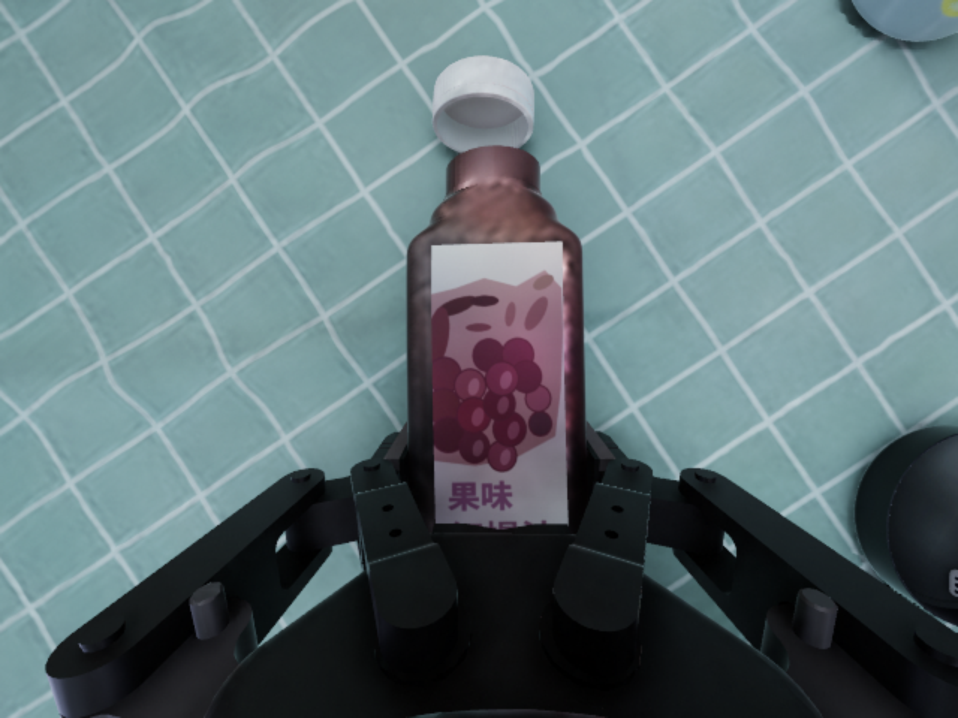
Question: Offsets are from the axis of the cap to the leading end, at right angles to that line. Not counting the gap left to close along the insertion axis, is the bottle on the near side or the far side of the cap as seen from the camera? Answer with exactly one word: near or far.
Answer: near
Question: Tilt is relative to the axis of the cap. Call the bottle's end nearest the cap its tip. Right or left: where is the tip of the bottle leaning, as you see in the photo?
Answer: left
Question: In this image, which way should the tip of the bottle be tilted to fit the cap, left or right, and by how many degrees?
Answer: Right, 3 degrees
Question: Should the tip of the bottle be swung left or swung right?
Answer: It should be swung right.
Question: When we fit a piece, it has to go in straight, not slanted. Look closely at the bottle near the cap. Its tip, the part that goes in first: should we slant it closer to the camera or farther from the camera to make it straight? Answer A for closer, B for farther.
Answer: A
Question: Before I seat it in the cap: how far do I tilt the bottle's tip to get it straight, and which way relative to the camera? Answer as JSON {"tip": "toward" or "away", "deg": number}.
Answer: {"tip": "toward", "deg": 2}
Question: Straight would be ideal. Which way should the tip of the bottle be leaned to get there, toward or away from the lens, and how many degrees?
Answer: Toward the lens, 2°
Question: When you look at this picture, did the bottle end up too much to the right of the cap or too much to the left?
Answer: right
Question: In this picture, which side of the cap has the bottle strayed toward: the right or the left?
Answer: It has strayed toward the right.
